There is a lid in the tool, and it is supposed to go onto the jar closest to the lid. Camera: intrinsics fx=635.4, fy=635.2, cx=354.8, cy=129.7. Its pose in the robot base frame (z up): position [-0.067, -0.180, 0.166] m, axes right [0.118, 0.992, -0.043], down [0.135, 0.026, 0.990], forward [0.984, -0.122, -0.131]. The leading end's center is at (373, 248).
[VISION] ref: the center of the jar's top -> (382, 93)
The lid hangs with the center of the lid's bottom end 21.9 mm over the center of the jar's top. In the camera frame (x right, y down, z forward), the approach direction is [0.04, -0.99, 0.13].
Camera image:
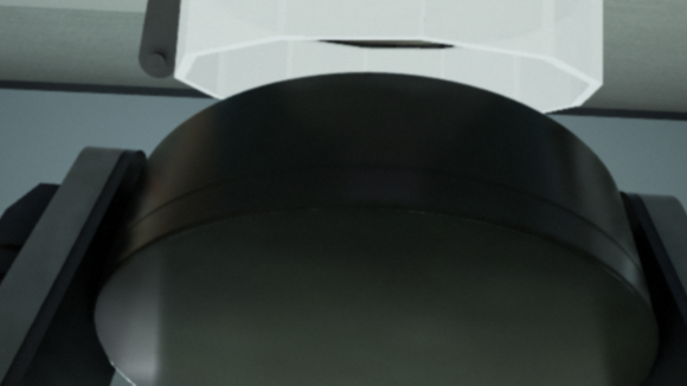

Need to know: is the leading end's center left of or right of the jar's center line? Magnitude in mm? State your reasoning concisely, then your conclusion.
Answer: Leading end at (373, 248), jar at (382, 93)
Gap along the axis ≈ 21.9 mm
Pushed straight on, it lands at (379, 92)
Its miss has a component of 3.0 px left
Scale that way ≈ 7.01 px/mm
Offset = 3.0 / 7.01 = 0.4 mm
=> Left, 0.4 mm

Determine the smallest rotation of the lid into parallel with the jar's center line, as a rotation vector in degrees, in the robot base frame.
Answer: [3, 36, 0]

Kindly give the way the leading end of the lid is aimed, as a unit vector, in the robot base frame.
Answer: [0.59, -0.05, -0.81]

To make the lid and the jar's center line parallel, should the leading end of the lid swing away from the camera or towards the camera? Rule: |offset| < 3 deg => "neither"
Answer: Towards

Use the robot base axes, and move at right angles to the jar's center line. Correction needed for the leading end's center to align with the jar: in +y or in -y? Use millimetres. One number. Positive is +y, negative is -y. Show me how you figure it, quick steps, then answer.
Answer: Move right ≈ 0.4 mm, along [0.08, 1.00, 0.00]
Move away from the camera ≈ 0.5 mm, along [1.00, -0.08, 0.00]
y: 0.4 × 1.0 + 0.5 × -0.08 = 0.4 mm
=> 0.4

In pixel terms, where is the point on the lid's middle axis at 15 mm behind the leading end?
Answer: (369, 353)

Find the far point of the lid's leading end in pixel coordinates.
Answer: (370, 352)

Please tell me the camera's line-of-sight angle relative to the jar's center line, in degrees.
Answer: 79 deg

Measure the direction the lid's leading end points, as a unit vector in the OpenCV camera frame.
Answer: [0.05, -0.72, 0.69]

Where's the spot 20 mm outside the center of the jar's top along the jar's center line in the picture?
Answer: (377, 234)

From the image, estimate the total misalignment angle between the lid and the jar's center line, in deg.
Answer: 36 deg
